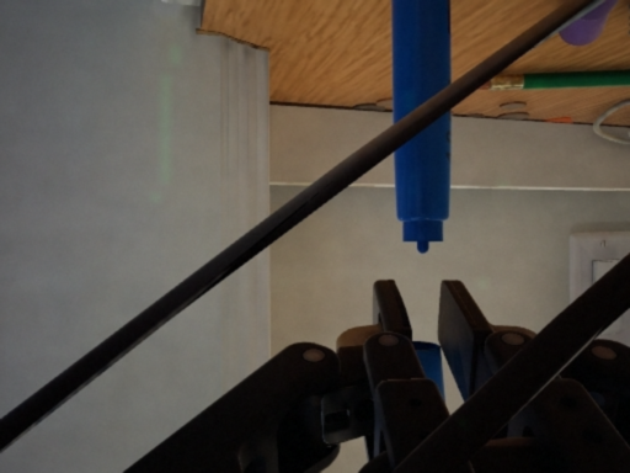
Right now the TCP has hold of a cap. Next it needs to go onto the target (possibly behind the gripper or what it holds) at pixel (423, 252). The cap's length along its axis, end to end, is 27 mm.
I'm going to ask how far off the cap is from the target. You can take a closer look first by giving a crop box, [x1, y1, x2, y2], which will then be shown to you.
[330, 220, 500, 390]
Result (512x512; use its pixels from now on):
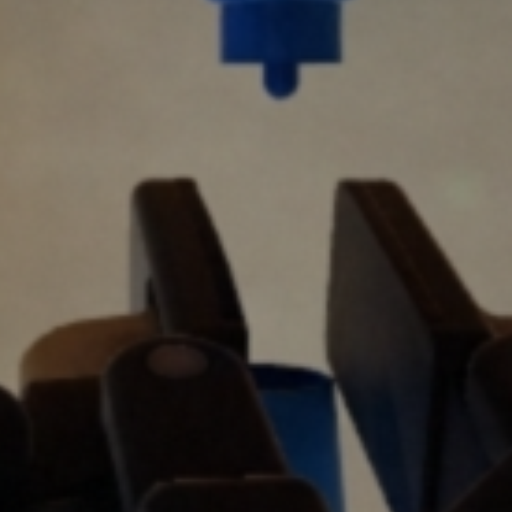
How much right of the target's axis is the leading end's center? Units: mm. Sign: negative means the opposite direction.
-2.0
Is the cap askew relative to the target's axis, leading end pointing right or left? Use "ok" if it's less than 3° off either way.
ok
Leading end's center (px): [264, 376]
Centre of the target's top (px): [281, 96]
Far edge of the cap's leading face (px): [264, 362]
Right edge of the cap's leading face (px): [335, 378]
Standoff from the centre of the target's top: 29.6 mm
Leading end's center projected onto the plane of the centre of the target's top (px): [262, 96]
